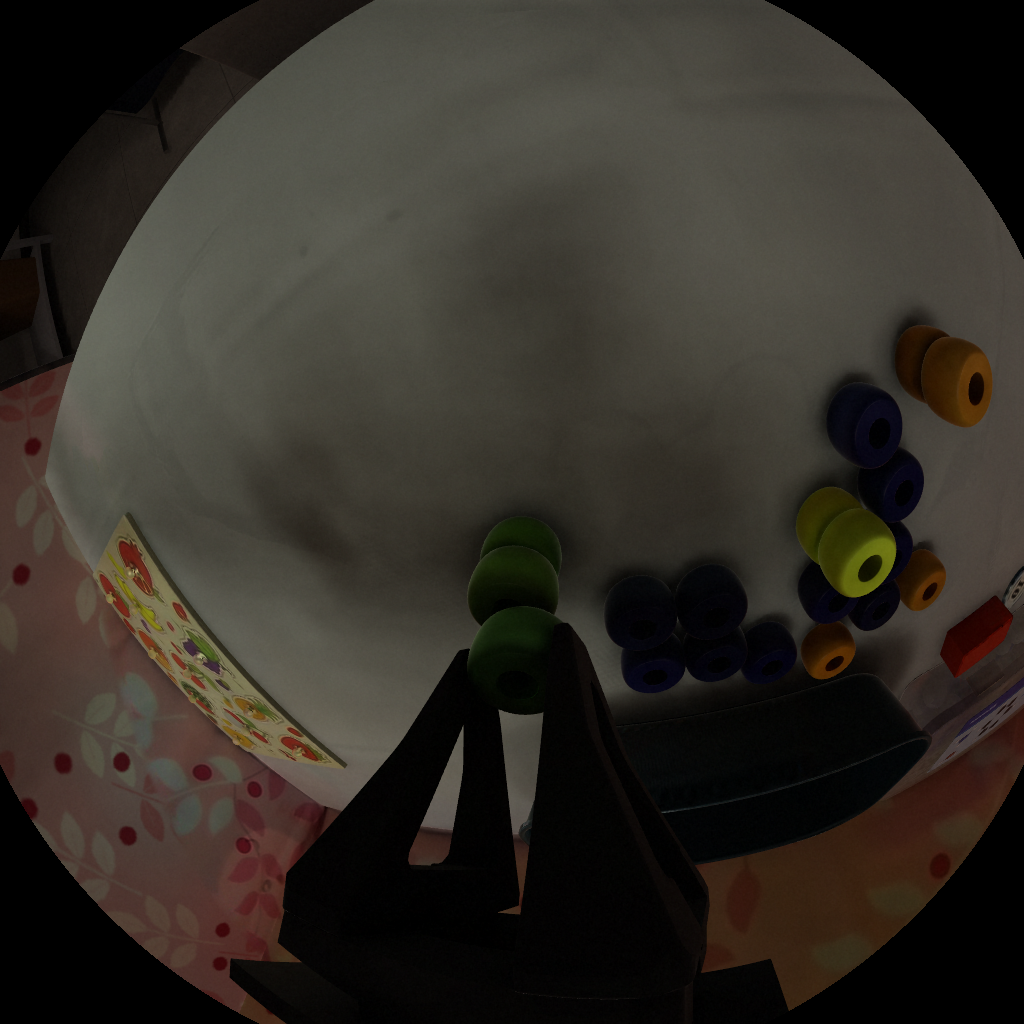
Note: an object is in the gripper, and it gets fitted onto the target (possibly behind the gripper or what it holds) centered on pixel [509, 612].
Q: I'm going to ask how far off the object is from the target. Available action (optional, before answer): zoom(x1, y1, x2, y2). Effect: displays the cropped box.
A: zoom(450, 520, 650, 720)
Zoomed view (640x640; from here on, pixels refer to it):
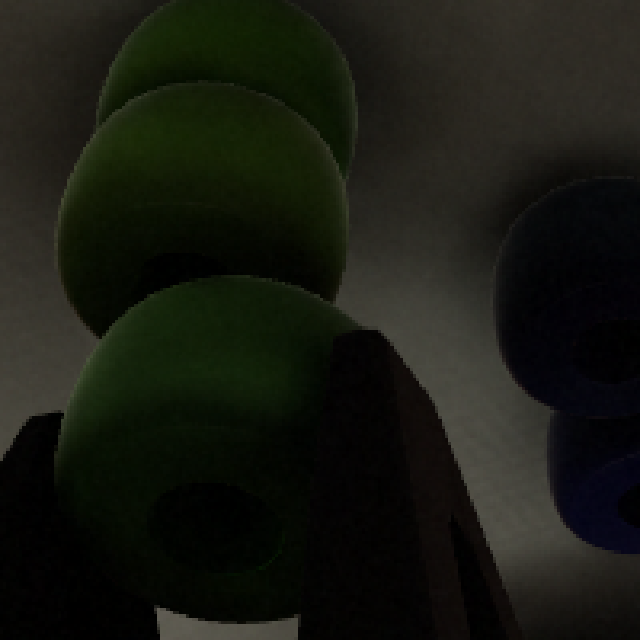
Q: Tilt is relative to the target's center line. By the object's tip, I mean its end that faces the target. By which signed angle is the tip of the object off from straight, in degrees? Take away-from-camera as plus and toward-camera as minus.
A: +7°
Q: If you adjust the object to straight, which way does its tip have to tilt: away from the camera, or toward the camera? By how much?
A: Toward the camera, 7 degrees
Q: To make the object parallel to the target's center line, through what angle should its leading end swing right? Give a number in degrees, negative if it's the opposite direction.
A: -2
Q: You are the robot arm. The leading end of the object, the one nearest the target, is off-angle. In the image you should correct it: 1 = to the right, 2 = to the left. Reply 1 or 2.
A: 2
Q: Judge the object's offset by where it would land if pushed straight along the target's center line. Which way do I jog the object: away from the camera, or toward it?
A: toward
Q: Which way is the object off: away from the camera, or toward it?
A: away
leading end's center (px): [249, 384]
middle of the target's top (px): [188, 295]
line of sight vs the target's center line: 44°
